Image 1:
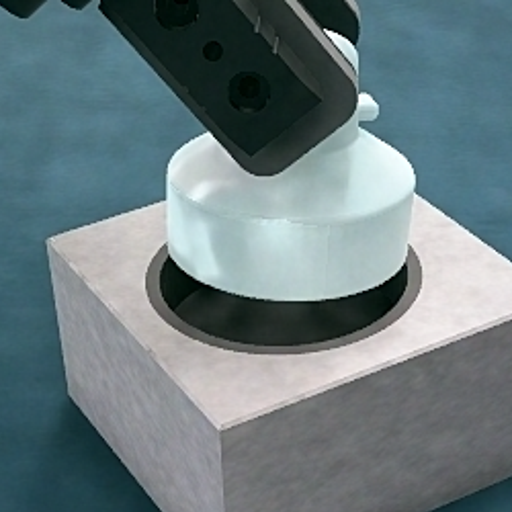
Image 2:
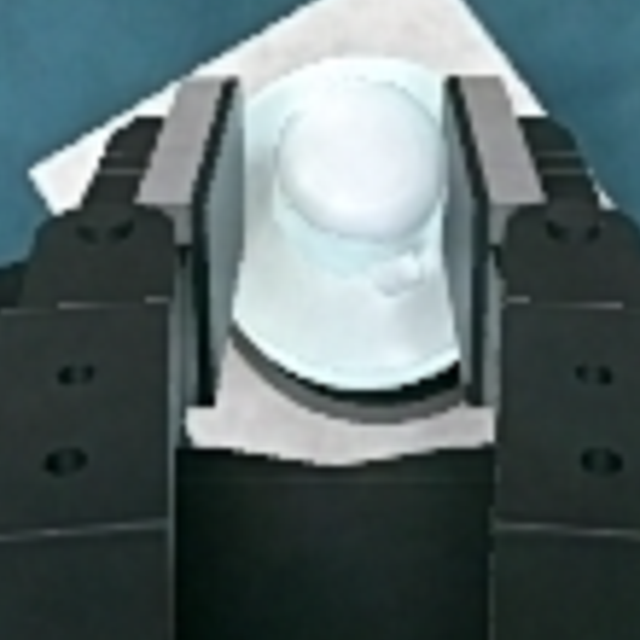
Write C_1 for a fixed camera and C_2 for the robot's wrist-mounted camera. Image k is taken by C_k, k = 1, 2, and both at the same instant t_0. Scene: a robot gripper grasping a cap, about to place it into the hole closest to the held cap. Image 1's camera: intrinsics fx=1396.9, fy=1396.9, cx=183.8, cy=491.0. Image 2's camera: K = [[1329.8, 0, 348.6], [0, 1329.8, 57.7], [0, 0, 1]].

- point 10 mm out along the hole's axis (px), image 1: [281, 224]
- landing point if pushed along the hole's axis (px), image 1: [286, 266]
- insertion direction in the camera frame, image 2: [-0.08, 0.33, 0.94]
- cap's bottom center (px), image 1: [286, 246]
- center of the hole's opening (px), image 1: [282, 273]
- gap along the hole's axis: 4.3 mm
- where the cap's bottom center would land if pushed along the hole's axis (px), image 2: [362, 241]
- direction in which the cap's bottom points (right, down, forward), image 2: [0.03, 0.38, 0.92]
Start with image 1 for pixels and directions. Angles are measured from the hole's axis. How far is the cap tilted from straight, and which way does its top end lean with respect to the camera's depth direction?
5.7 degrees, top end away from the camera
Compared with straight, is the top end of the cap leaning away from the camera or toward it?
Away
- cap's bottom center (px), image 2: [364, 235]
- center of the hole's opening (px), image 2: [378, 245]
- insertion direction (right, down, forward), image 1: [0.06, 0.75, 0.66]
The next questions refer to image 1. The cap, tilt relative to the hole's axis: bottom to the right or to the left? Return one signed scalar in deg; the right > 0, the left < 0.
-3.8
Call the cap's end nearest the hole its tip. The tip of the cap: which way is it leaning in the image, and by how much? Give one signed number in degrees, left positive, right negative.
3.8°
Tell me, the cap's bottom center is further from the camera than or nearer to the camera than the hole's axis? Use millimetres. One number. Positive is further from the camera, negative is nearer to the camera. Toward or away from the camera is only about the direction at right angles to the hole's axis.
2.2
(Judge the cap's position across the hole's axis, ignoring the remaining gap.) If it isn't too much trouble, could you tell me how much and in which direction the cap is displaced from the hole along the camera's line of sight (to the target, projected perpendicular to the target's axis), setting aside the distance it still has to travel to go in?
2.2 mm away from the camera
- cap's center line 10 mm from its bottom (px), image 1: [289, 192]
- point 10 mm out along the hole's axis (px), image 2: [385, 231]
